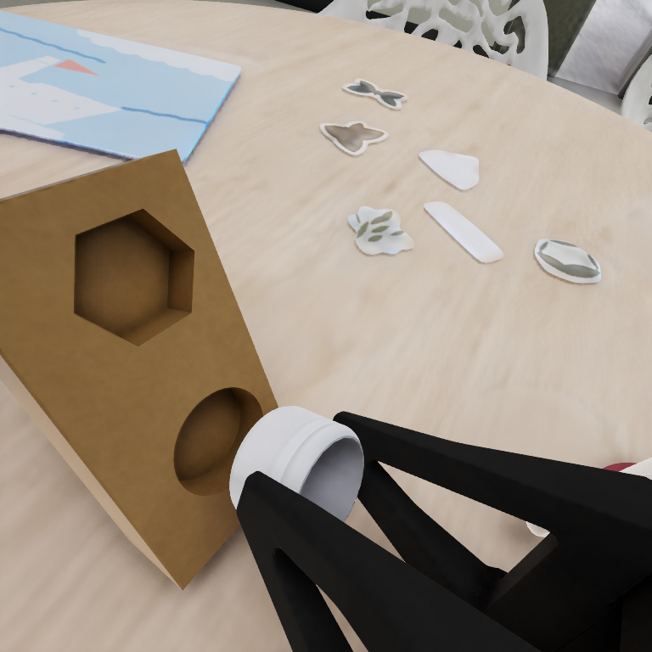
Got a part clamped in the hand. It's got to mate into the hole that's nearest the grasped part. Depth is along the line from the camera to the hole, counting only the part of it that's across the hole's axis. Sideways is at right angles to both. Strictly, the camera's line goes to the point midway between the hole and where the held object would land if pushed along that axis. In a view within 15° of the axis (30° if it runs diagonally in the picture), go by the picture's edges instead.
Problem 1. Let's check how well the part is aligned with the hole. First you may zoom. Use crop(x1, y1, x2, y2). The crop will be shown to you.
crop(110, 310, 390, 590)
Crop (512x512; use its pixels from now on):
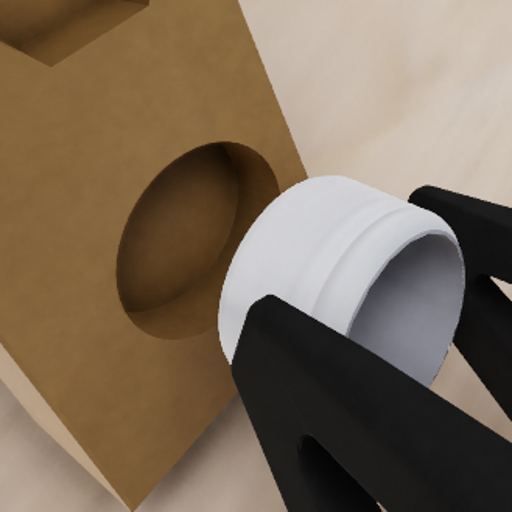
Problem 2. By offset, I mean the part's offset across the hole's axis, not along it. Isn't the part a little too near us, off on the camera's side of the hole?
Yes
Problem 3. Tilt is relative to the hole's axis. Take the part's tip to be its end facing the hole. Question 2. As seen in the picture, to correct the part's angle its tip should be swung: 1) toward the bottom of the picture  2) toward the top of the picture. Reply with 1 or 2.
1
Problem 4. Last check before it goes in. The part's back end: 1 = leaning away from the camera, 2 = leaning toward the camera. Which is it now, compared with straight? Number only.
1
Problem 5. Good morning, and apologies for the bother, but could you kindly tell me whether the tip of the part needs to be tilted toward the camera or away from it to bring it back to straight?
Away
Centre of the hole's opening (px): x=207, y=239
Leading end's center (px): x=295, y=272
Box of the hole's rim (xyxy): [116, 141, 281, 339]
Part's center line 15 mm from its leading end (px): x=369, y=312
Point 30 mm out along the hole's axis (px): x=331, y=299
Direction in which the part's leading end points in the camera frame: [-0.78, -0.18, 0.60]
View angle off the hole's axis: 43.5°
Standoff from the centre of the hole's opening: 24 mm
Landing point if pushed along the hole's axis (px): x=201, y=228
